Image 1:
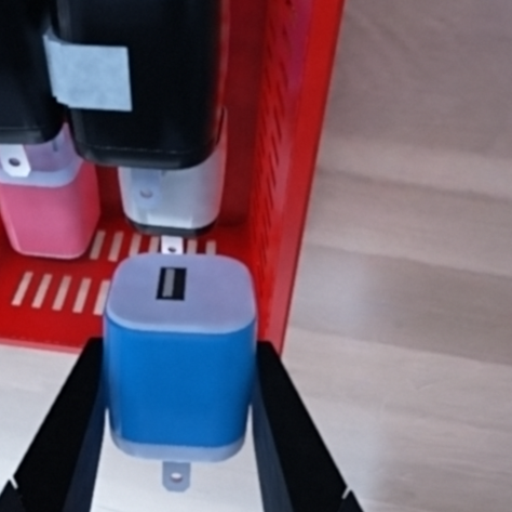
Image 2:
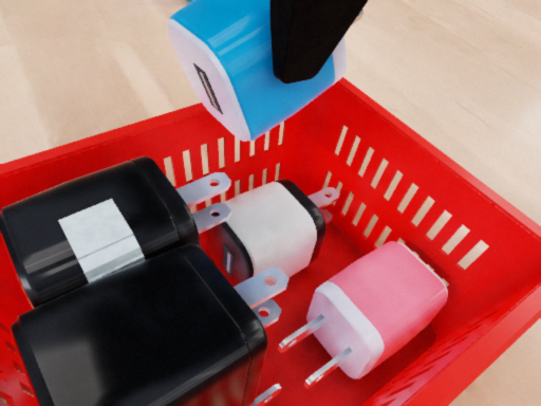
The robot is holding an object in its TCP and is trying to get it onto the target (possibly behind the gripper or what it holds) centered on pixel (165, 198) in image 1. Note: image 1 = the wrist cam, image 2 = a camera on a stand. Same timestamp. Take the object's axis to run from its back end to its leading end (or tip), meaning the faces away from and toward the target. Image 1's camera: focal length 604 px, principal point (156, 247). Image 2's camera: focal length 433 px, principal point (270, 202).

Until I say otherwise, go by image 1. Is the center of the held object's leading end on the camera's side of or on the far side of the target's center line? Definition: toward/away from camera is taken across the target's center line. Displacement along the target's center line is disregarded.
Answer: far side

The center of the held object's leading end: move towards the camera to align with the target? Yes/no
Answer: yes

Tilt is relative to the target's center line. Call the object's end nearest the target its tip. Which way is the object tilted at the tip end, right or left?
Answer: Left

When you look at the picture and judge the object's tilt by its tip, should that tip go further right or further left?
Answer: The tip should go further right.

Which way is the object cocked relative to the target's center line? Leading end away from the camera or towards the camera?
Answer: away
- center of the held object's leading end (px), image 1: (183, 312)
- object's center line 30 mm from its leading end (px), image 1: (176, 399)
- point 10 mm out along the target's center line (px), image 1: (158, 223)
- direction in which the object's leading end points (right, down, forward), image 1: [0.08, -0.47, 0.88]
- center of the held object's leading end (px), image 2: (271, 98)
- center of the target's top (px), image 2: (269, 209)
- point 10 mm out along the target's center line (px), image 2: (272, 188)
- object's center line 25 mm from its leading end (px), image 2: (251, 17)
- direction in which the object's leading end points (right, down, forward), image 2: [0.20, 0.59, 0.78]
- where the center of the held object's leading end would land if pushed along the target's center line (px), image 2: (260, 185)
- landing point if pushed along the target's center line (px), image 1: (202, 212)
